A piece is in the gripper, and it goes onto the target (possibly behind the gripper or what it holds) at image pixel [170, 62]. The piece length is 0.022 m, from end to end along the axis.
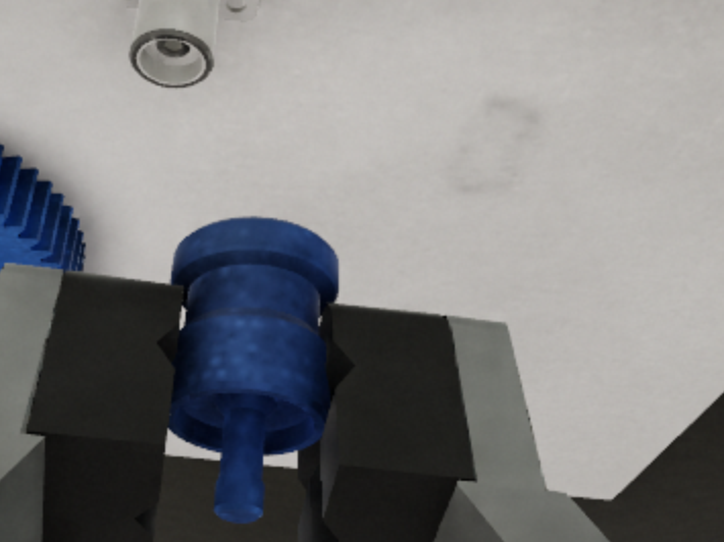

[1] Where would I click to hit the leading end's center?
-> (256,259)
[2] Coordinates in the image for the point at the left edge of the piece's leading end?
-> (173,251)
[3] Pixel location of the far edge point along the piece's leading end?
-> (248,301)
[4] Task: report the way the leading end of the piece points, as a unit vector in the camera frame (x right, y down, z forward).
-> [0.05, -0.75, 0.66]
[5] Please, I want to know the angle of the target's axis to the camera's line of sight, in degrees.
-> 48
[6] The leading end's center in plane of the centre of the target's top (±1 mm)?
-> No
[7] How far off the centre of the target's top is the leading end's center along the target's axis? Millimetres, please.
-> 21 mm
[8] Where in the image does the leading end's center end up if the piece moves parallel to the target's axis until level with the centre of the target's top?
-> (267,81)
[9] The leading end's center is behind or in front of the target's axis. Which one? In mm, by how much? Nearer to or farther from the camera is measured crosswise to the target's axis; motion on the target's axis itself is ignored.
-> 1 mm behind
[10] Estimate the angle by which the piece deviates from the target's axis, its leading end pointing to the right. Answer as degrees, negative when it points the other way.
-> 0
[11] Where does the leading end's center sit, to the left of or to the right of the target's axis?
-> Right
